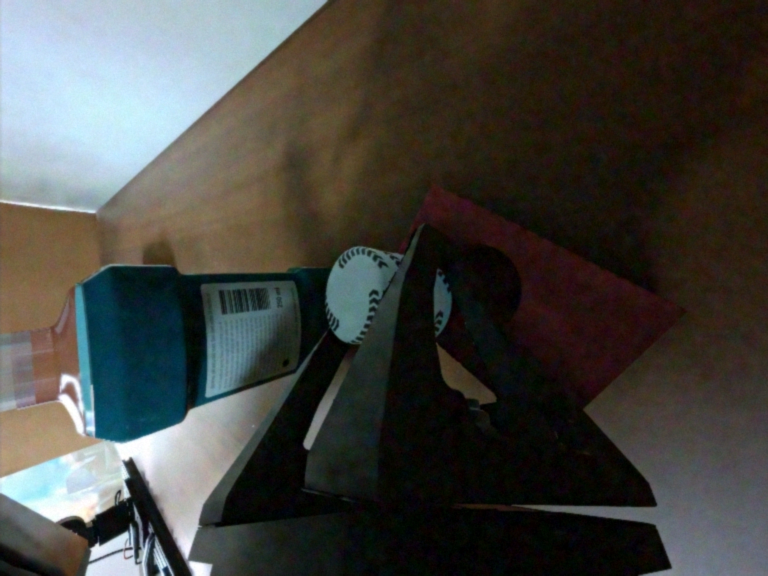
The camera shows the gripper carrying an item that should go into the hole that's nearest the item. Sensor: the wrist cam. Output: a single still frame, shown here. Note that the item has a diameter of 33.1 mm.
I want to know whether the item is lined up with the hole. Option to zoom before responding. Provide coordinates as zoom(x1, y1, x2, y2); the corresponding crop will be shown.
zoom(280, 150, 580, 450)
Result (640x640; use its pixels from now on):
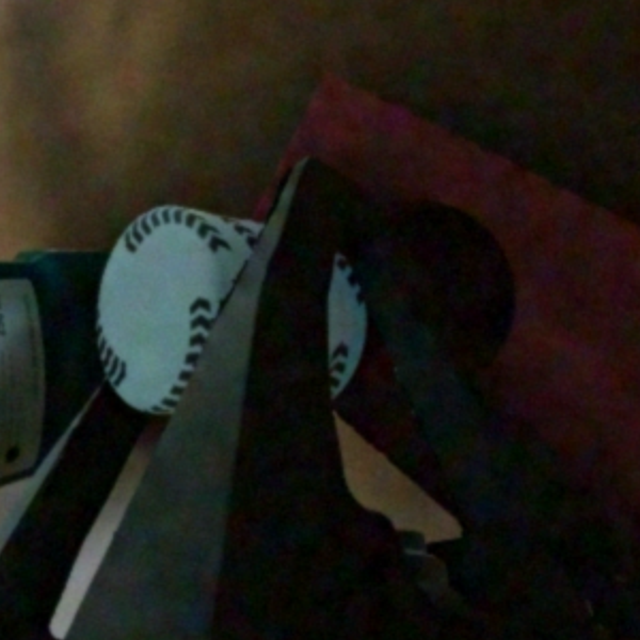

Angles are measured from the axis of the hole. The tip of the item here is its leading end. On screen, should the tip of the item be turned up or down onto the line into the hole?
up

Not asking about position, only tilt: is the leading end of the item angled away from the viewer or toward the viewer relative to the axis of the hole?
Toward

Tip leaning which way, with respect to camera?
Toward the camera.

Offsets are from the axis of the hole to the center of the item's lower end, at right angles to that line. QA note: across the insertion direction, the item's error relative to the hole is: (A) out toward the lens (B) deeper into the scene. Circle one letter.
B

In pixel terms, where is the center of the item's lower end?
(295, 324)

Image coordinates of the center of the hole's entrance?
(409, 297)

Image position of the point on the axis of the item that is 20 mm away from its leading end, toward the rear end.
(215, 315)

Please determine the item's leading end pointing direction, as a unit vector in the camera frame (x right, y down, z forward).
[0.73, 0.11, 0.67]

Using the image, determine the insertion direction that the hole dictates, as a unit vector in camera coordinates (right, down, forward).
[0.62, -0.05, 0.78]

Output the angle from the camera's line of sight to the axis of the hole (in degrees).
21

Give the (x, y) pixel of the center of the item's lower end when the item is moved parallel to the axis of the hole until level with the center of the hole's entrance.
(313, 320)

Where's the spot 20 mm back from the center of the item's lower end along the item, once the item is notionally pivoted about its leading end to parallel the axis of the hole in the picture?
(230, 335)
